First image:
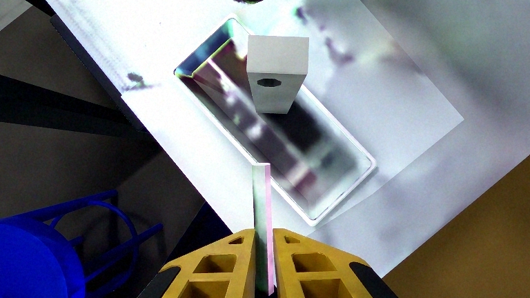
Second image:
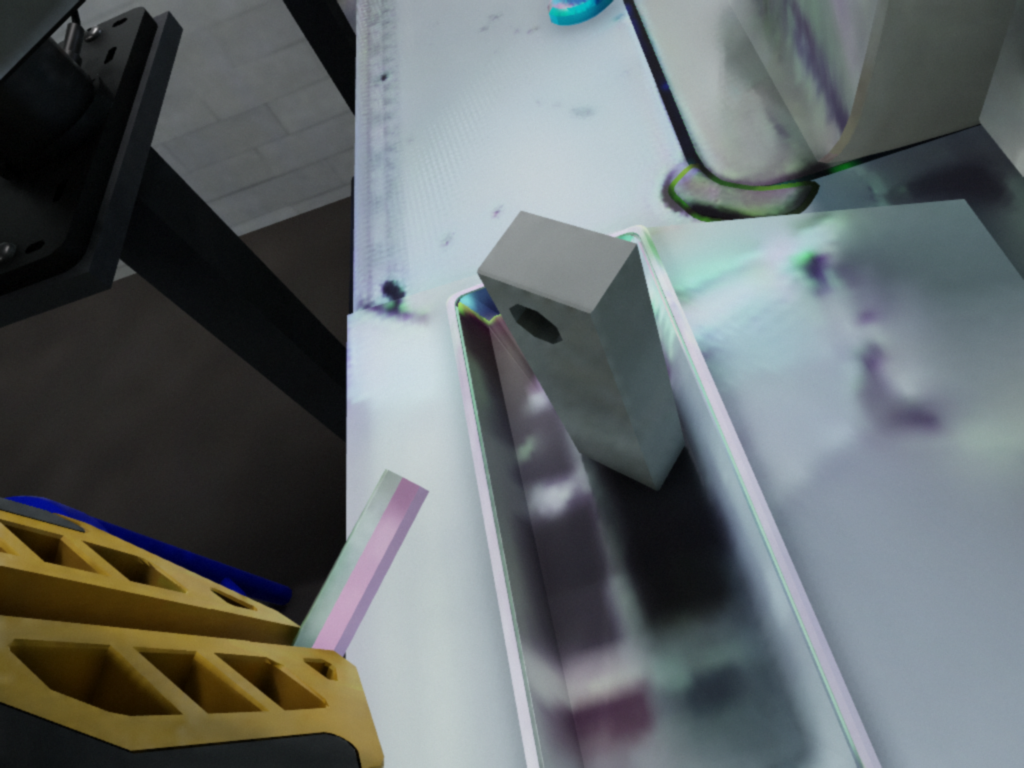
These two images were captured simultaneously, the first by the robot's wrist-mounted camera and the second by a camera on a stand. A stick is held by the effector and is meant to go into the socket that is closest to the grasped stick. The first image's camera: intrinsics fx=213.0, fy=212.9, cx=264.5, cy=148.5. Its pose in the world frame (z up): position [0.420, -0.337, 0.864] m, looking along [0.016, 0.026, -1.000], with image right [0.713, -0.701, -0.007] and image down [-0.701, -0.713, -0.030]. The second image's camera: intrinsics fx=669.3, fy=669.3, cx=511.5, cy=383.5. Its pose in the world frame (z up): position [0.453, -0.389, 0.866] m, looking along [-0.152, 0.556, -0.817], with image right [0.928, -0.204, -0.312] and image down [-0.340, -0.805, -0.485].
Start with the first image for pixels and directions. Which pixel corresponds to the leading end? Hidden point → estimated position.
(261, 164)
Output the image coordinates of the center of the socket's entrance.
(269, 82)
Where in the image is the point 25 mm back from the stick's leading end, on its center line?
(263, 223)
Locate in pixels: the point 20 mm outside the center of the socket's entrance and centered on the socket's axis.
(267, 129)
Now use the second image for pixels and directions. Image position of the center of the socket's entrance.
(535, 324)
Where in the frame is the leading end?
(407, 480)
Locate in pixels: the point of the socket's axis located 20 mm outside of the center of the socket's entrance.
(472, 417)
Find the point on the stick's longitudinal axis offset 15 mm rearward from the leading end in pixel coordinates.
(360, 567)
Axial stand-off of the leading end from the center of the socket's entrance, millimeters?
34.5 mm
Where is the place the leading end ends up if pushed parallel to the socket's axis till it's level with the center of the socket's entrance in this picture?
(522, 313)
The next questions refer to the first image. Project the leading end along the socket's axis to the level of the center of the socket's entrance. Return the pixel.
(264, 80)
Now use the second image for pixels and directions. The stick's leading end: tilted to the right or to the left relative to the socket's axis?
left
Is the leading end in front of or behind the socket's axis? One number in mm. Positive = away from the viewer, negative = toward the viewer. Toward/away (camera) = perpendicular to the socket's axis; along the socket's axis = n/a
-0.9
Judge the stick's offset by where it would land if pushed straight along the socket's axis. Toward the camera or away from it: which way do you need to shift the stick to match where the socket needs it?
Away
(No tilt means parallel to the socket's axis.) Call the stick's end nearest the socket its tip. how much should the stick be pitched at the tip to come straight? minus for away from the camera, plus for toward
-2.7°
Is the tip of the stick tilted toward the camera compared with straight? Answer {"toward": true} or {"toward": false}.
{"toward": true}
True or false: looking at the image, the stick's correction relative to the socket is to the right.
True
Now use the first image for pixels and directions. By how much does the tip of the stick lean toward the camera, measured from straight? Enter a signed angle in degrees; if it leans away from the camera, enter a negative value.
6.0°
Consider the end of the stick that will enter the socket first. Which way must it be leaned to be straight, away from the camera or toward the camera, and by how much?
Away from the camera, 6.0°
